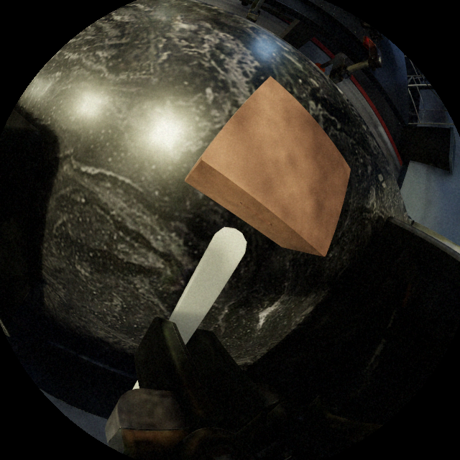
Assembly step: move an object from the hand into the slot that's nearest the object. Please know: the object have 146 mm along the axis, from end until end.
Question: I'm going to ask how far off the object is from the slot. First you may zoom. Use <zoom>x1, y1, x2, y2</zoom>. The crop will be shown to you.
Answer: <zoom>180, 170, 350, 340</zoom>
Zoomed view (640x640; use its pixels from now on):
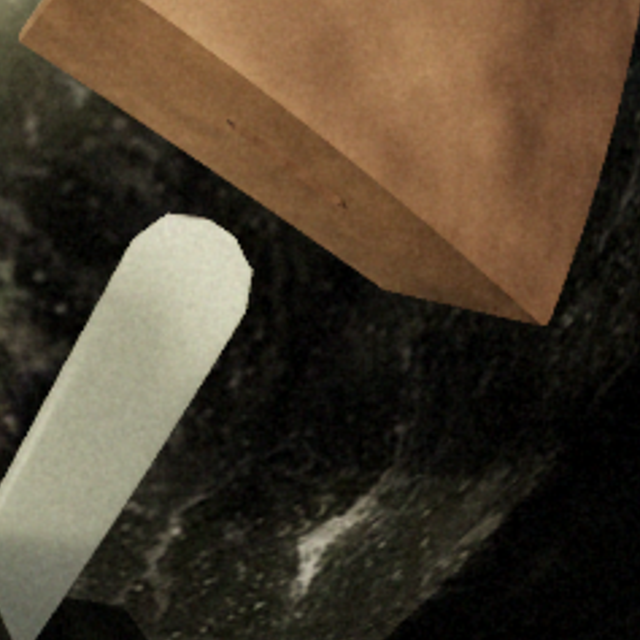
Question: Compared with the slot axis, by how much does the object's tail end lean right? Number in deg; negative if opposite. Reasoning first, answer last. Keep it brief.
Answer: Leading end at (218, 227)
30 mm back along its center line: (59, 515)
If it were straight, that would be at (60, 516)
The difference has a component of 1.5 px left
At about 11.06 px/mm, that's 1.5 / 11.06 = 0.1 mm
Its tail end leans asin(0.1 / 30) = 0° that way
Answer: 0
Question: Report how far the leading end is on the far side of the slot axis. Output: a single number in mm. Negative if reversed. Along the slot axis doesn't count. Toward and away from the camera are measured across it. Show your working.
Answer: Leading end at (218, 227), slot at (292, 167)
Gap along the axis ≈ 6.4 mm
Pushed straight in, it lands at (251, 166)
Its miss has a component of 18.9 px away from the camera
Scale that way ≈ 3.21 px/mm
Offset = 18.9 / 3.21 = 5.9 mm
Answer: 5.9
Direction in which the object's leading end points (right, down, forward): [0.48, -0.87, 0.14]
